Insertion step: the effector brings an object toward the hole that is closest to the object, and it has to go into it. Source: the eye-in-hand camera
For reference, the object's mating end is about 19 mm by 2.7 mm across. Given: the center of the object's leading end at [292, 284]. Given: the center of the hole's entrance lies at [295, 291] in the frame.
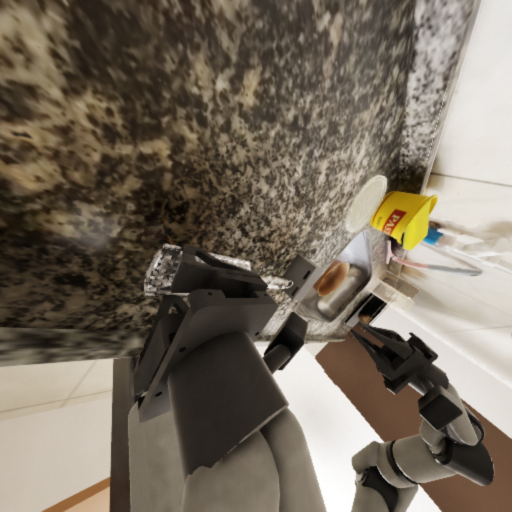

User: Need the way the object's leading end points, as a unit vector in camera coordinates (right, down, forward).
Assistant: [0.71, 0.18, 0.68]
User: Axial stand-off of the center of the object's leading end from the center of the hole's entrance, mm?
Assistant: Unclear at this size: probably 0 to 21 mm. A closer look would help.
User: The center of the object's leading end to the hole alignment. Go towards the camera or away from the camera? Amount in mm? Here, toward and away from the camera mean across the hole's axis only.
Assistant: Hard to tell from this view: somewhere between 2.0 mm towards and 8.0 mm away. I'd look again from closer, or from another side.
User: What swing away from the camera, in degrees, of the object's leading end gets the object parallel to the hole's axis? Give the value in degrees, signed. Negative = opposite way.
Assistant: 2
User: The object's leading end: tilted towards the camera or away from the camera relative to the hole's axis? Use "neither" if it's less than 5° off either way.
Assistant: neither
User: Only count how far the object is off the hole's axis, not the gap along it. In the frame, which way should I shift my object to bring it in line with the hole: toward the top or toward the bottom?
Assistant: bottom
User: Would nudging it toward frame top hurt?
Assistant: Yes
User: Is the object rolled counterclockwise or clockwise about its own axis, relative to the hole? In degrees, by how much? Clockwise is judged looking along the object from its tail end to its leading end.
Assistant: Unclear from this view: somewhere between 21° clockwise and 7° counterclockwise. I'd look again from closer, or from another side.
